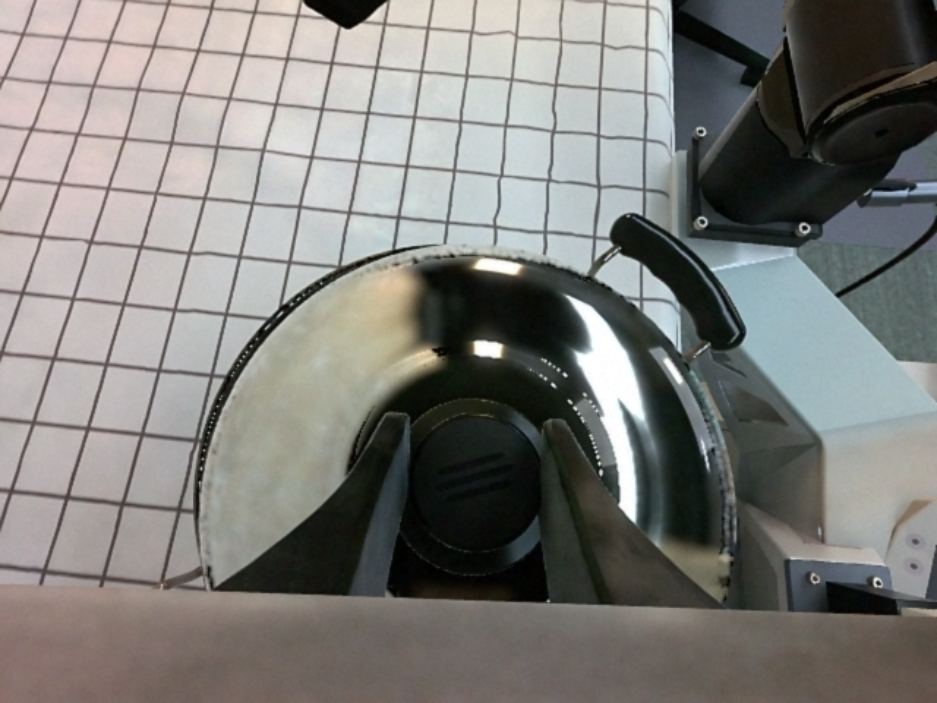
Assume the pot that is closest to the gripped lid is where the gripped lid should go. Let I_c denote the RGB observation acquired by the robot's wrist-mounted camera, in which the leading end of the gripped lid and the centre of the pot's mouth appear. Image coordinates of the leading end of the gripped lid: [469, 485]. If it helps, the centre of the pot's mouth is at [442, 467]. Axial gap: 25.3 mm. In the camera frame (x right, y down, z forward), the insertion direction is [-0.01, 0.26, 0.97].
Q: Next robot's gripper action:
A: Shift the gripped lid 12.2 mm to the left and 7.9 mm toward the top of the picture. Then push it straight in.

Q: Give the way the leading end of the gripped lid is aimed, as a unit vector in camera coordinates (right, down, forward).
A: [-0.02, 0.28, 0.96]

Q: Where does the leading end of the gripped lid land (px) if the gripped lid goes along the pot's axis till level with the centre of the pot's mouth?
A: [468, 485]

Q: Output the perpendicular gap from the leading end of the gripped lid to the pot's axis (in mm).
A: 14.5 mm
